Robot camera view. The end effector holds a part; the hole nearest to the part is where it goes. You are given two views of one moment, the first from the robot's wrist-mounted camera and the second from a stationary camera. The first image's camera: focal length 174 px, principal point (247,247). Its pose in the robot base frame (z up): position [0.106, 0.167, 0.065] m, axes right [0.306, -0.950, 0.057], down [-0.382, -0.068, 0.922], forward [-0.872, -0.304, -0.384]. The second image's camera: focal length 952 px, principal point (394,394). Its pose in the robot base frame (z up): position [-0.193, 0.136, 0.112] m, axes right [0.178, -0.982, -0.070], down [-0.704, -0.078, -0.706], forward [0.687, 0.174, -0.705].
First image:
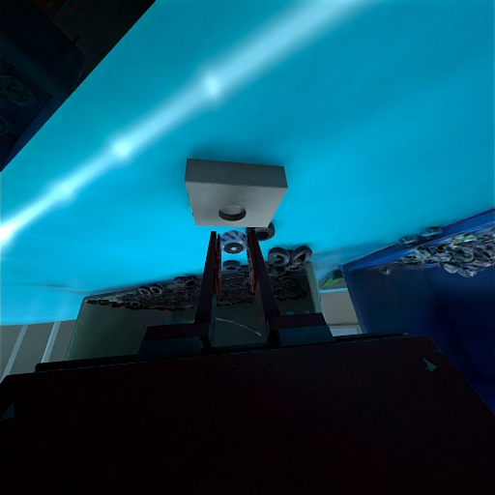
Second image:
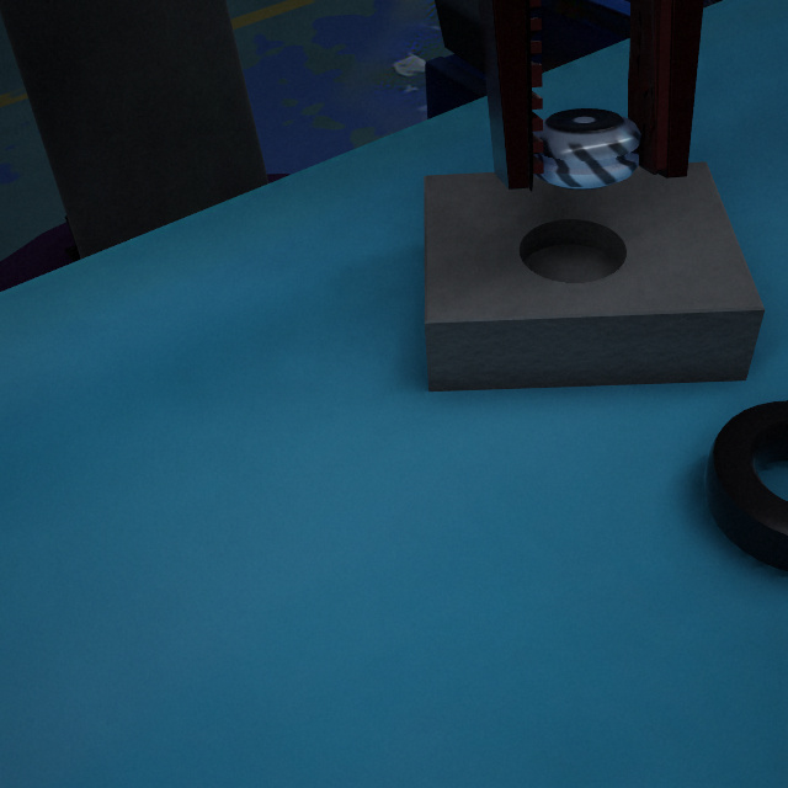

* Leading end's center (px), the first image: (233,236)
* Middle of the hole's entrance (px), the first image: (232,213)
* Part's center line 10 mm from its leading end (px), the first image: (233,246)
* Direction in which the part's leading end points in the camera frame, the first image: [-0.08, -0.82, 0.56]
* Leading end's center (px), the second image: (582,176)
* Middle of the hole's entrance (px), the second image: (572,249)
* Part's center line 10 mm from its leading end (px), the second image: (584,129)
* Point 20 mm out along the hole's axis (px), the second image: (578,172)
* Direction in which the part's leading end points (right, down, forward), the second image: [0.07, 0.84, 0.54]
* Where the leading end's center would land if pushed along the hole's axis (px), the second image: (575,256)
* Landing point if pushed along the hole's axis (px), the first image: (232,215)
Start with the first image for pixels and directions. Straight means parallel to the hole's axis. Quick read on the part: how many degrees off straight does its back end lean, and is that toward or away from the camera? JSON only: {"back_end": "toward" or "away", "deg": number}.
{"back_end": "toward", "deg": 11.8}
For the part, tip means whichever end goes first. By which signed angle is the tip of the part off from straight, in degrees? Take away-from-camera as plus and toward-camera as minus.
+11.8°
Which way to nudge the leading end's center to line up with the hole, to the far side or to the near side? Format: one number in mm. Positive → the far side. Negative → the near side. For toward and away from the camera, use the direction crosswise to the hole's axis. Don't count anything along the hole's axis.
-2.5
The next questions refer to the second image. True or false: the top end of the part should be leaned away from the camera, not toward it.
False
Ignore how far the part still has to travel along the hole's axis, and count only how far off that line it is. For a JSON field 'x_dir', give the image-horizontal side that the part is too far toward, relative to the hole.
right
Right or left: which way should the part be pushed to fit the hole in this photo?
It should be pushed to the left.
